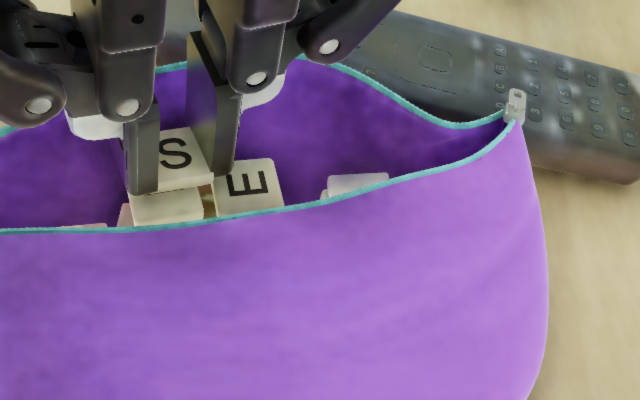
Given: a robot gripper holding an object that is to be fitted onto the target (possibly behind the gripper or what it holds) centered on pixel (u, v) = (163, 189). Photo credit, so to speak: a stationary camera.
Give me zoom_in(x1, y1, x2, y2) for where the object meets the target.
zoom_in(80, 90, 270, 280)
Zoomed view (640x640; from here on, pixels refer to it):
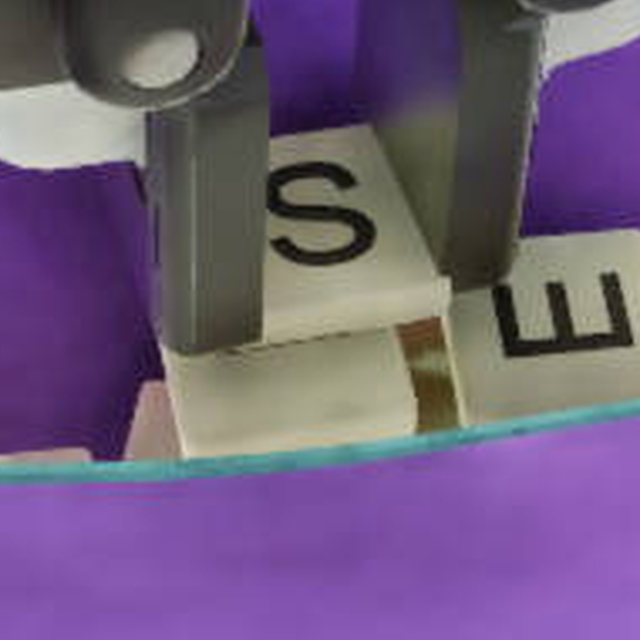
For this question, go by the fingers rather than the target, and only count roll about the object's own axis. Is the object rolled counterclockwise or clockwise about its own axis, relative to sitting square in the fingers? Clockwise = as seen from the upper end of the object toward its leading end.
clockwise
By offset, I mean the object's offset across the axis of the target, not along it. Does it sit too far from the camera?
Yes.
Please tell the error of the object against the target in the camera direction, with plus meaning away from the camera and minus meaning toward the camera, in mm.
+7.2 mm
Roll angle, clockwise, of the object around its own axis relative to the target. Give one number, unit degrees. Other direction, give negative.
-1
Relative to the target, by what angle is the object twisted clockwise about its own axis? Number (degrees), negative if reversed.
-1
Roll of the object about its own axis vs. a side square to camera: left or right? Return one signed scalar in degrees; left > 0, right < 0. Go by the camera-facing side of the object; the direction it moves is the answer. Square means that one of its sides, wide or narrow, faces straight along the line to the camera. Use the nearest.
-12
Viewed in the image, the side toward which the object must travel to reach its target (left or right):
Left
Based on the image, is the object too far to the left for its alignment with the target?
No
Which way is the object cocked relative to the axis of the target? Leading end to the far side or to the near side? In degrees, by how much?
0°
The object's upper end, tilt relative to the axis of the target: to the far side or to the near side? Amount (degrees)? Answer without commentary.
0°
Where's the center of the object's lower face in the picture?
[315, 250]
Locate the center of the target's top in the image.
[282, 336]
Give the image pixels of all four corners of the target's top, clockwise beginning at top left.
[146, 266], [372, 233], [421, 408], [184, 448]
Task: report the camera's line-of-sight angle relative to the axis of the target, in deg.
38°
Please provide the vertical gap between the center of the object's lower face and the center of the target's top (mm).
2.3 mm
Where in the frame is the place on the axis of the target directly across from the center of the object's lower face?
[281, 319]
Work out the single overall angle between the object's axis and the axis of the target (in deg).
0°
